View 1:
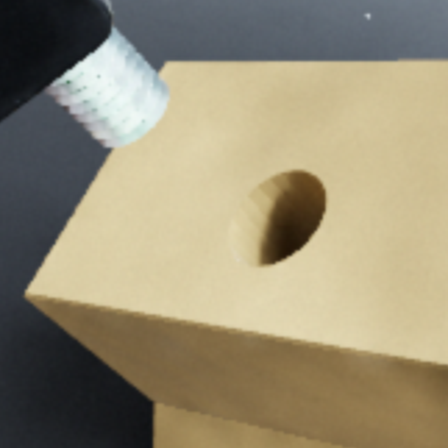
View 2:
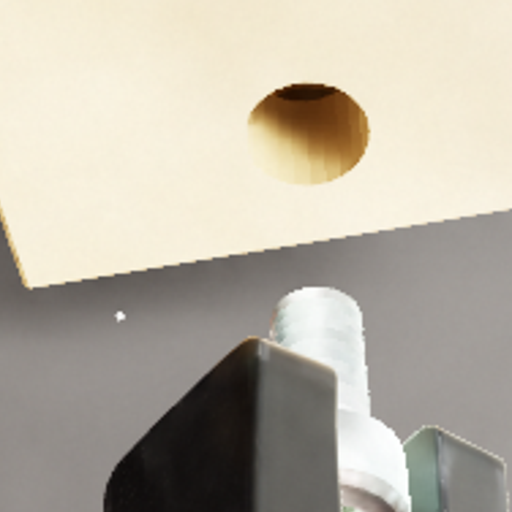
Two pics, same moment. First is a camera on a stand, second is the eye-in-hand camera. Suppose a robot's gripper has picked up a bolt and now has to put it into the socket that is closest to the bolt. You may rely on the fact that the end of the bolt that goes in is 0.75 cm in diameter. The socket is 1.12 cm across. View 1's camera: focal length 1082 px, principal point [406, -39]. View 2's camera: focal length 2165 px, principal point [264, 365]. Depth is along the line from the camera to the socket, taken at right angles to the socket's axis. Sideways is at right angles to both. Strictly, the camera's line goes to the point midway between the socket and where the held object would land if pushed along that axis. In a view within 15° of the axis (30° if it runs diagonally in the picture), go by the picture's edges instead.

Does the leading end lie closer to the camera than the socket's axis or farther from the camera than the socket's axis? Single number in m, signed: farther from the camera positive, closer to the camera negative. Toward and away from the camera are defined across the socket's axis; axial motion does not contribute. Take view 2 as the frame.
0.0035

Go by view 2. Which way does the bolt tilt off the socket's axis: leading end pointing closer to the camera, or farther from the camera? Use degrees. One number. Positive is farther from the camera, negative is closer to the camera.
-2

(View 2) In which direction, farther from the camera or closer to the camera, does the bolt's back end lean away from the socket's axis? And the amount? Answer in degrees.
Farther, 2°
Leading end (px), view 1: [132, 111]
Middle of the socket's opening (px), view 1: [277, 217]
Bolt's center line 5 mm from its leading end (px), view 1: [97, 76]
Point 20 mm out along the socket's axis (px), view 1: [167, 93]
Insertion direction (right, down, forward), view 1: [0.42, 0.69, 0.59]
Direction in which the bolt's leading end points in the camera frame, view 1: [0.43, 0.67, 0.61]
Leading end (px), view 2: [315, 321]
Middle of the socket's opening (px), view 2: [307, 135]
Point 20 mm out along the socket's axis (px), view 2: [314, 274]
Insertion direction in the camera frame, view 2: [-0.01, -0.66, 0.75]
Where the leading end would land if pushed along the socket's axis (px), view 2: [307, 166]
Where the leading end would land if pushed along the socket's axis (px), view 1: [258, 246]

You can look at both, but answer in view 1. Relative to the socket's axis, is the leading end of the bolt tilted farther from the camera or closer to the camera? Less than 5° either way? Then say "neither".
neither
